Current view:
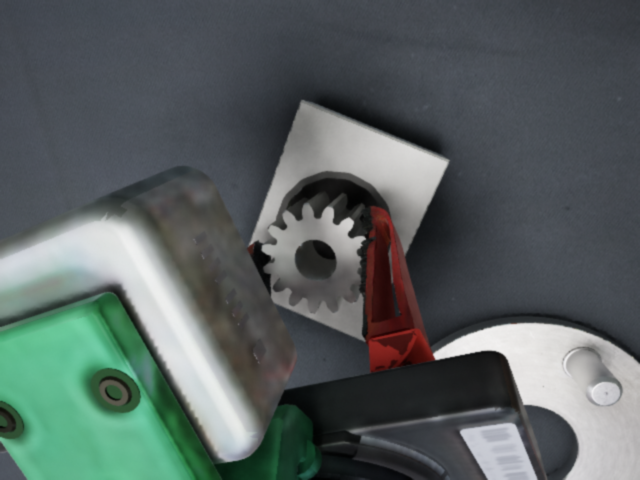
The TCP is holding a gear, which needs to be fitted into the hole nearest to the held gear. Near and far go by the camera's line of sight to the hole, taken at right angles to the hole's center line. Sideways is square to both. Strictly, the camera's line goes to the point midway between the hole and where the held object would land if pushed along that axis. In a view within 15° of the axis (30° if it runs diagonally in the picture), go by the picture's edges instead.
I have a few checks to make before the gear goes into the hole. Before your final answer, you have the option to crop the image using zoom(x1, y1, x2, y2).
zoom(220, 130, 470, 380)
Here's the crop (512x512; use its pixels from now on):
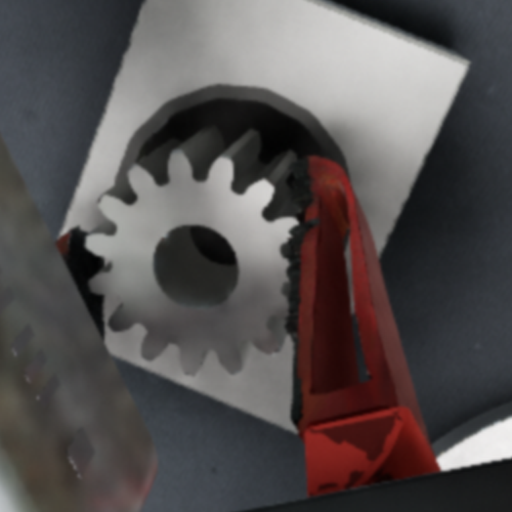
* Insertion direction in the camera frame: [0.14, -0.24, 0.96]
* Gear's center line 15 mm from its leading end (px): x=209, y=250
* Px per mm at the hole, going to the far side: 4.7
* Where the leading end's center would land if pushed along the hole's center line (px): x=229, y=223
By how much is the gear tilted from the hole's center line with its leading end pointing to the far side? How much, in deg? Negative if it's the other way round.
-4
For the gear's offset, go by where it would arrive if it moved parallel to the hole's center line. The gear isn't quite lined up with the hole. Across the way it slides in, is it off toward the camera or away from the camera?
away
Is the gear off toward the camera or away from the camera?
away from the camera
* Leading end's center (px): x=226, y=229
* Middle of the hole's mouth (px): x=232, y=205
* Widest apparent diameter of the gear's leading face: 209 px
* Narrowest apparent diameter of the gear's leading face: 194 px
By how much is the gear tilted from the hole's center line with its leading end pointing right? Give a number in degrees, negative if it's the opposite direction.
5
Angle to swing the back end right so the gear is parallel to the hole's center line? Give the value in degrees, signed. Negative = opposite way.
5
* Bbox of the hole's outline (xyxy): [127, 98, 340, 306]
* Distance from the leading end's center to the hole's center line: 3.9 mm
